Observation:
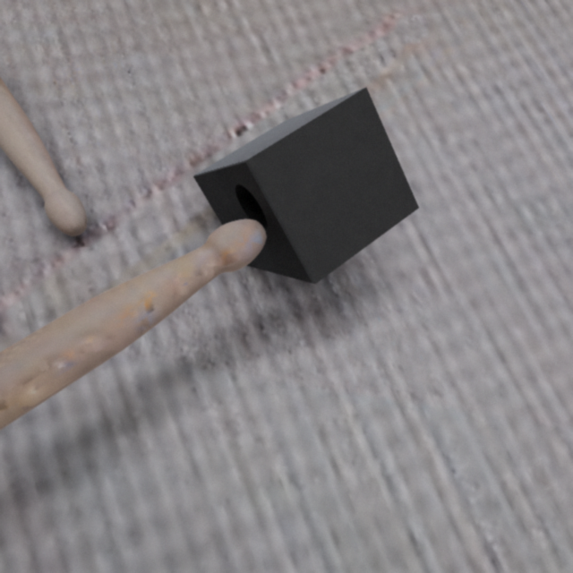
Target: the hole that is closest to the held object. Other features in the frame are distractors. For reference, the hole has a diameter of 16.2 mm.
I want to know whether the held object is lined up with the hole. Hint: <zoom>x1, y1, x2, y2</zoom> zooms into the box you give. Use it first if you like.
<zoom>120, 120, 370, 370</zoom>
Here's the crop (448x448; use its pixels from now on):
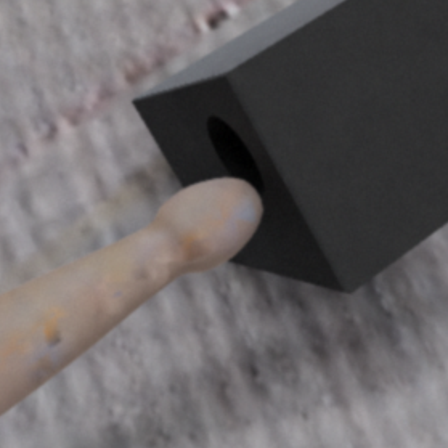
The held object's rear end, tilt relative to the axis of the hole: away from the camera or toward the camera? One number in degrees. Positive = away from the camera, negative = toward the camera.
-7
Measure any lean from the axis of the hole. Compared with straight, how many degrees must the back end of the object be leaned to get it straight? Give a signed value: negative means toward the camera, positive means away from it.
+7°
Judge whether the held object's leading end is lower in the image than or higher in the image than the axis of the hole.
lower
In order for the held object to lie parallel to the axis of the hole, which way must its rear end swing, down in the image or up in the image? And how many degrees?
down, 2°
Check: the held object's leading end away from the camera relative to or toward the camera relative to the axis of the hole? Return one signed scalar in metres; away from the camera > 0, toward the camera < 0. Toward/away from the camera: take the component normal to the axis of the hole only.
-0.0052
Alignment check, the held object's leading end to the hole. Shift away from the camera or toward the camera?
away
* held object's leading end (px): [254, 194]
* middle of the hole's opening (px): [235, 157]
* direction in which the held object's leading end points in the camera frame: [0.76, -0.53, 0.39]
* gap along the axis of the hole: 0.0024 m
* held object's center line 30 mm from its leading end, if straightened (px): [102, 295]
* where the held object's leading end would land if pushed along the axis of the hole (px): [265, 187]
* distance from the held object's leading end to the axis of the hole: 0.0087 m
